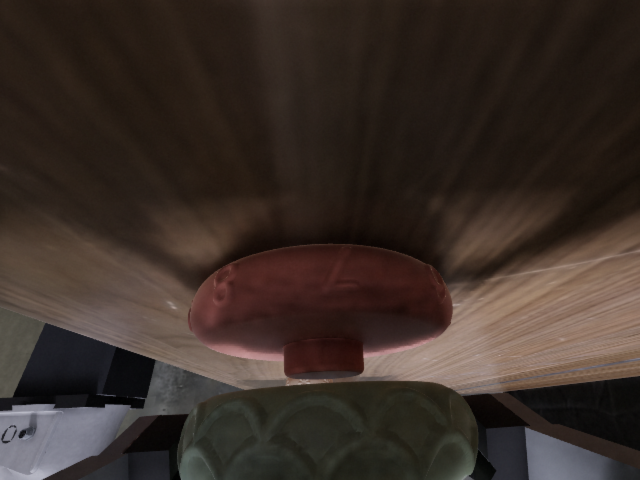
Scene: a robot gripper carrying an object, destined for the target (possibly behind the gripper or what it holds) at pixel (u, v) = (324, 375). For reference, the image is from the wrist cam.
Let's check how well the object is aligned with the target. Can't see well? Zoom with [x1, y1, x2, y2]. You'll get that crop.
[150, 100, 530, 480]
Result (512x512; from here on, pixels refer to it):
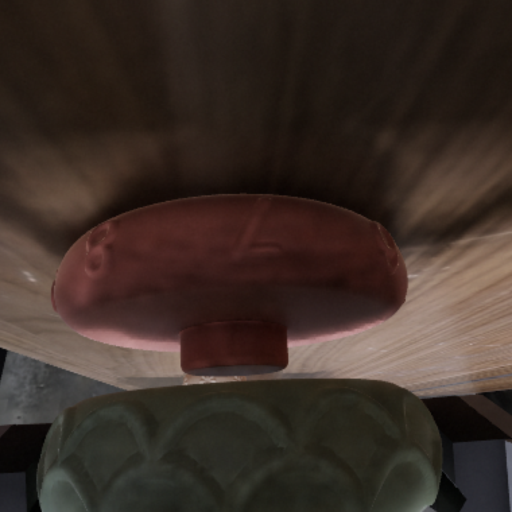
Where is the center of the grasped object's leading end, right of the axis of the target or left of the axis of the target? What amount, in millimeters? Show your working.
Leading end at [237, 394], target at [235, 371]
Gap along the axis ≈ 5.7 mm
Pushed straight on, it lands at [236, 362]
Its miss has a component of 1.3 px right
Scale that way ≈ 4.55 px/mm
Offset = 1.3 / 4.55 = 0.3 mm
So: 0.3 mm right
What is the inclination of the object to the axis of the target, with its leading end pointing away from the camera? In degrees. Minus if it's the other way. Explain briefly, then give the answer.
If it were straight, the object would be seen about 87° from end-on
It's seen about 87° from end-on
Its tail end leans 87 - 87 = 0°
So: 0
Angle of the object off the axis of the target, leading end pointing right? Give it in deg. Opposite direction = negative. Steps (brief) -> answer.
Leading end at [237, 394]
10 mm back along its center line: [240, 456]
If it were straight, that would be at [240, 456]
The difference has a component of 0.6 px right
At about 5.54 px/mm, that's 0.6 / 5.54 = 0.1 mm
Its tail end leans asin(0.1 / 10) = 1° that way, so its leading end points left
So: -1
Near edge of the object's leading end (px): [237, 377]
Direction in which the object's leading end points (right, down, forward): [-0.05, -0.85, 0.52]
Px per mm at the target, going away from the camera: 0.5
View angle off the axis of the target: 84 deg
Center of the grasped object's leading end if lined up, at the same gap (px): [236, 398]
